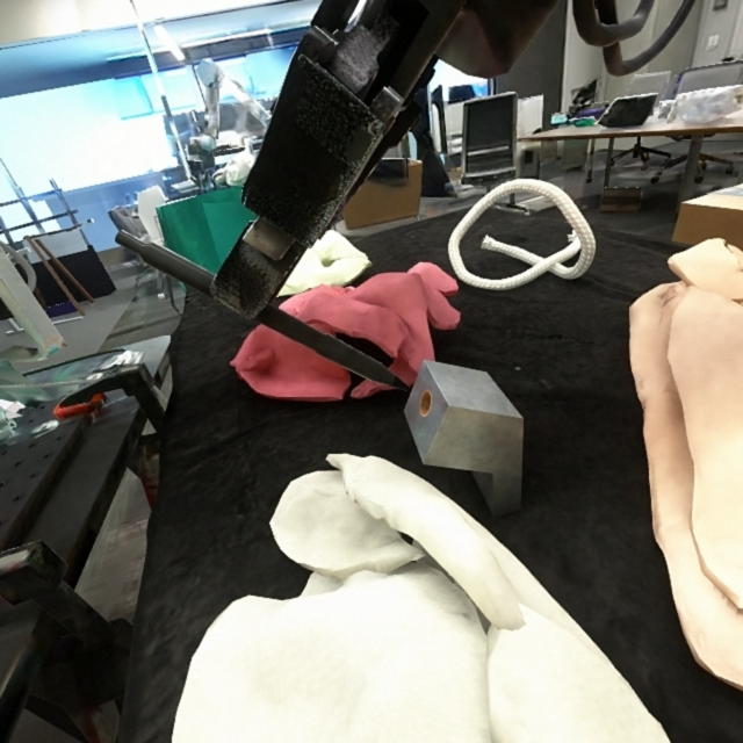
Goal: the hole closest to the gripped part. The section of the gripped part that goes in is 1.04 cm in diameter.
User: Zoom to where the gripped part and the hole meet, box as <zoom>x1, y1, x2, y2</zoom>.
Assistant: <zoom>330, 330, 470, 470</zoom>
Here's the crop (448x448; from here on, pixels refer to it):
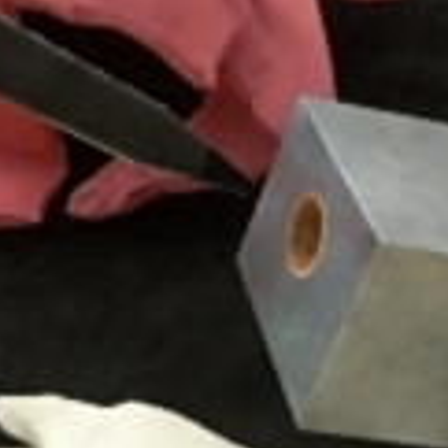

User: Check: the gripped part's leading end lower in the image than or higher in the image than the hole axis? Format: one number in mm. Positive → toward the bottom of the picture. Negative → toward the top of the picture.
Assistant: -5.4

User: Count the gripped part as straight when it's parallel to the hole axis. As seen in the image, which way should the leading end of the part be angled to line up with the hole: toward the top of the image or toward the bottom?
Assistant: top

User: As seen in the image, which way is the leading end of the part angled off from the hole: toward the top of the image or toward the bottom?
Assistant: bottom

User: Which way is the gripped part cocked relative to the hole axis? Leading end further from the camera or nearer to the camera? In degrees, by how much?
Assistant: Further, 0.1°

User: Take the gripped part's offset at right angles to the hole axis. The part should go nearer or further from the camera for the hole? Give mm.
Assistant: Nearer, 4.3 mm.

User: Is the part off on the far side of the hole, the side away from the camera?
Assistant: Yes
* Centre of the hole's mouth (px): (305, 234)
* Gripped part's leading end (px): (253, 190)
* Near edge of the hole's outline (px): (321, 237)
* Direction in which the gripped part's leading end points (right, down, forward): [0.86, 0.45, 0.24]
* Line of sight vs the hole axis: 66.5°
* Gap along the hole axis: 8.2 mm
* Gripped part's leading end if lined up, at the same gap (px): (257, 225)
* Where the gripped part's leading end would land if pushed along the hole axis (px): (300, 198)
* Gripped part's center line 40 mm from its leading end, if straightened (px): (5, 145)
